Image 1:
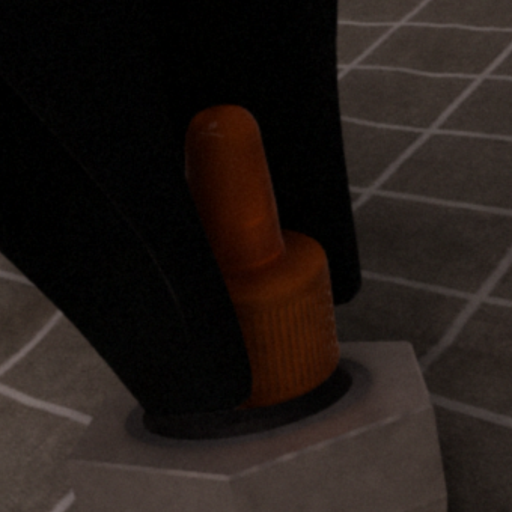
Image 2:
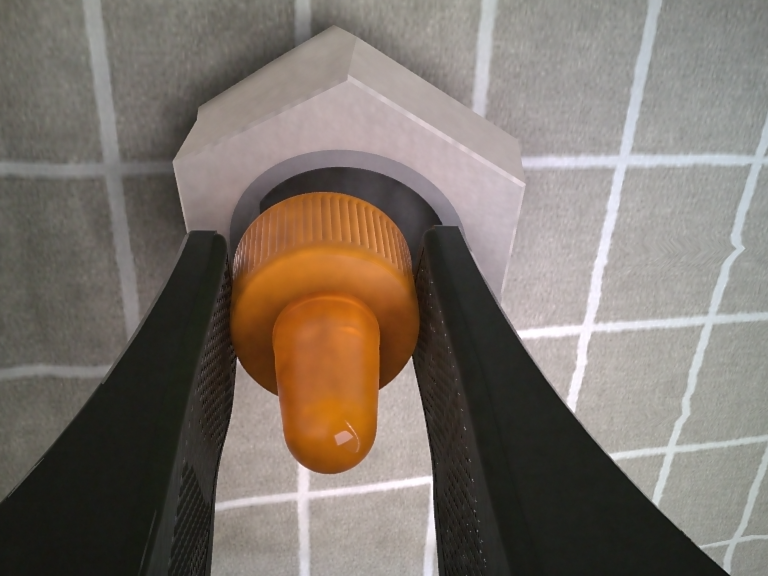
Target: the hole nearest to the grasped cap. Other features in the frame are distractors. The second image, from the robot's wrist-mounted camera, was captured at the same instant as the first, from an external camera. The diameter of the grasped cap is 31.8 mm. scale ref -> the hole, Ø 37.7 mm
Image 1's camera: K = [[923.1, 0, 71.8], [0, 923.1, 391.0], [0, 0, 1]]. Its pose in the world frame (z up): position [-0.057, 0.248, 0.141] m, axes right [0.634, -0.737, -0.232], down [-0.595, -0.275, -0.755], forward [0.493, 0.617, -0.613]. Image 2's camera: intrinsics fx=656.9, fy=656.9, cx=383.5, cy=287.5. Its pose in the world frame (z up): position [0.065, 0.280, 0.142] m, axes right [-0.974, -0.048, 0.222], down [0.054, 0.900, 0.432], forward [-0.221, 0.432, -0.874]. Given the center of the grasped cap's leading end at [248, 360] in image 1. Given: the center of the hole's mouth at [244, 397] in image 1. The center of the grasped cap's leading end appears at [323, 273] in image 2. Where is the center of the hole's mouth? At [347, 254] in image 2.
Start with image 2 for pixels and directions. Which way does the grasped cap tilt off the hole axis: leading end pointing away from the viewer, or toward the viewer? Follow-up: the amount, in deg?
away, 14°

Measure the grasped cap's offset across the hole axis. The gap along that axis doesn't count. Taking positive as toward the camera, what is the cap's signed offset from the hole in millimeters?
-1 mm

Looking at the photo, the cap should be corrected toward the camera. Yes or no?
Yes

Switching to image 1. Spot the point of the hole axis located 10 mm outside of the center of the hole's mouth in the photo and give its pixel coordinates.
[233, 345]

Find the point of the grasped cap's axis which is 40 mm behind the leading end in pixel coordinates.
[222, 146]

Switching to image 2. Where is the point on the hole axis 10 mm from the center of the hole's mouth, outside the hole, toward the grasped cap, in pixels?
[342, 290]

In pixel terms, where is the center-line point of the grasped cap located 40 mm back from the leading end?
[332, 421]

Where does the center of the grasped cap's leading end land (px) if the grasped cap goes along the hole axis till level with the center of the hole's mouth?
[327, 254]

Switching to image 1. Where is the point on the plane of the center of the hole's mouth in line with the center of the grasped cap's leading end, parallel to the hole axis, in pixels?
[255, 389]
